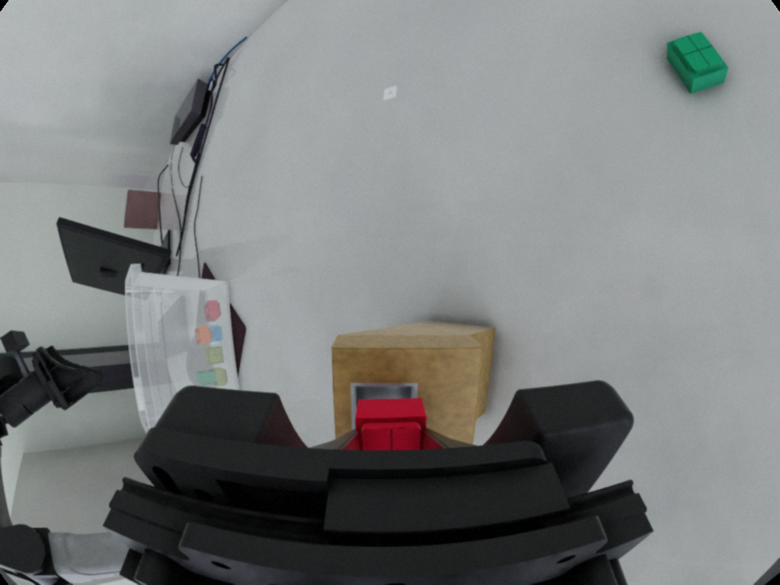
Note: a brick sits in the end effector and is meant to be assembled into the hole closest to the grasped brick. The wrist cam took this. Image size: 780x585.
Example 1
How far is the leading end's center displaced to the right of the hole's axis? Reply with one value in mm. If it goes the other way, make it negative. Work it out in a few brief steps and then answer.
Leading end at x=390, y=425, hole at x=384, y=412
Gap along the axis ≈ 15.1 mm
Pushed straight in, it lands at x=389, y=412
Its miss has a component of 5.6 px to the right
Scale that way ≈ 1.8 px/mm
Offset = 5.6 / 1.8 = 3.1 mm
Answer: 3.1

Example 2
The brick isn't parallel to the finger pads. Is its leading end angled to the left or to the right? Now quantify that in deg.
1 degree left

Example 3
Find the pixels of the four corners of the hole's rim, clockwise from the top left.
x=354, y=385, x=414, y=386, x=412, y=436, x=355, y=436

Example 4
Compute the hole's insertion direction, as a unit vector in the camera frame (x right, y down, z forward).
[-0.03, -0.12, 0.99]

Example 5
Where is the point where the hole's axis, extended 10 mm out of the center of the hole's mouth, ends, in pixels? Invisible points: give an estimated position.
x=384, y=421

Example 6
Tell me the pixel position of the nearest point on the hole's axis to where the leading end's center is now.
x=384, y=425

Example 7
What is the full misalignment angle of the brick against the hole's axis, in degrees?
1
